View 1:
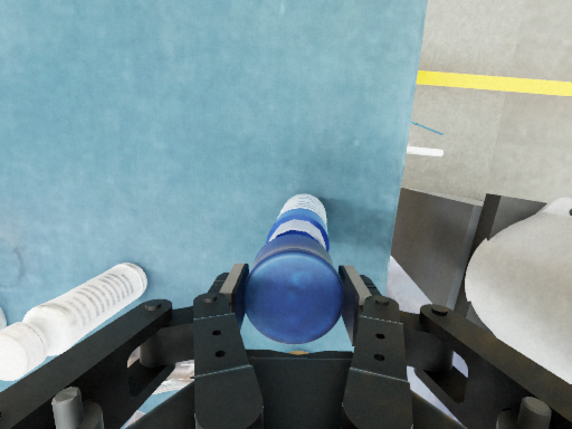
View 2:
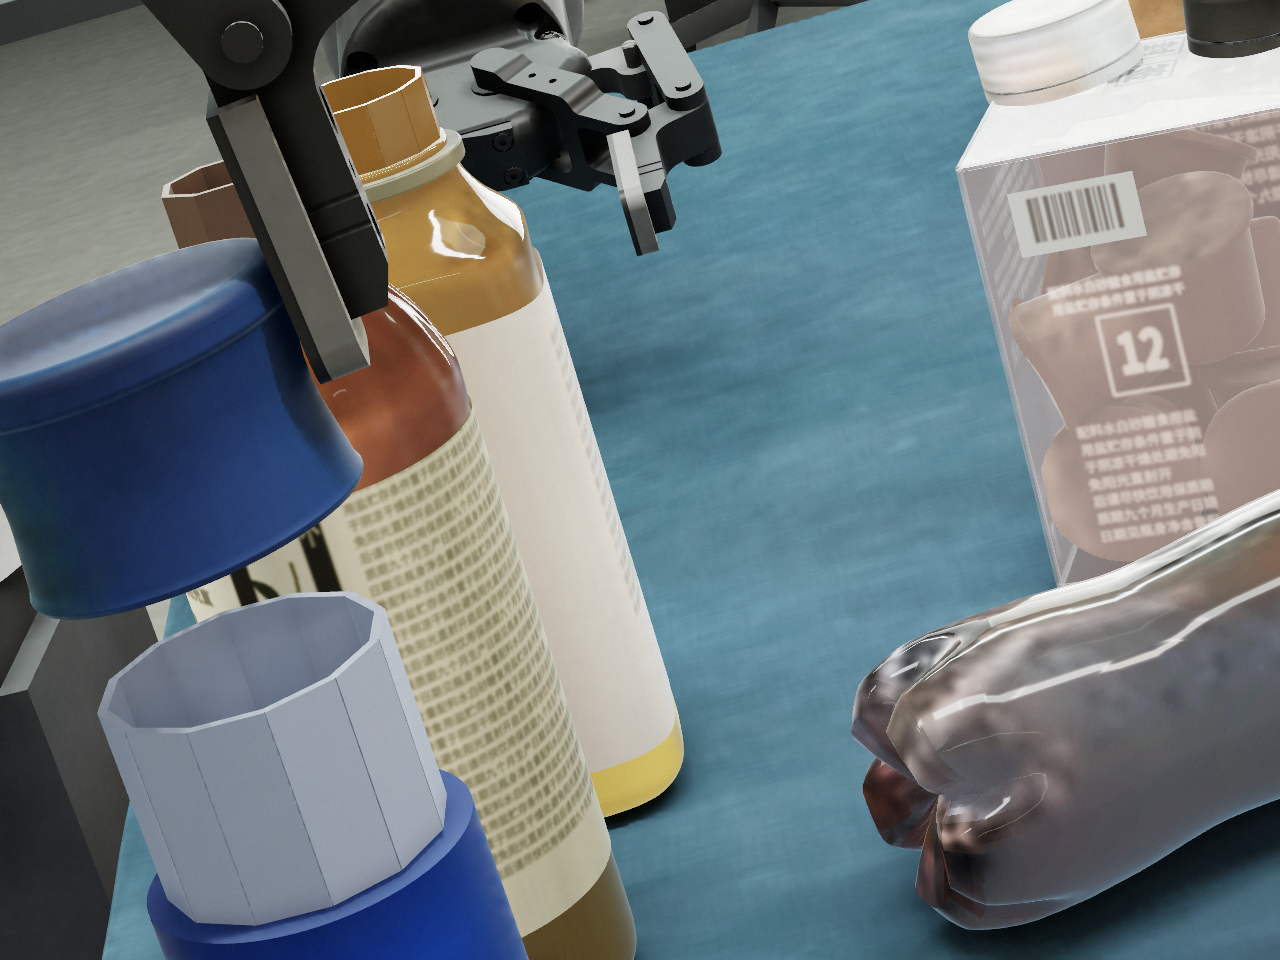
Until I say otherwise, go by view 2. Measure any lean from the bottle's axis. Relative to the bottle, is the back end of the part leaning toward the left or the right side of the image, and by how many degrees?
Toward the left side, 4 degrees

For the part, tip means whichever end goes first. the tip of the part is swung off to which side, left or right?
right

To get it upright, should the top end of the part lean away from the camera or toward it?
toward

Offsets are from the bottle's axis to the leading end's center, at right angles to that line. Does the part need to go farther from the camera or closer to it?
Closer to the camera, by 3.4 mm.
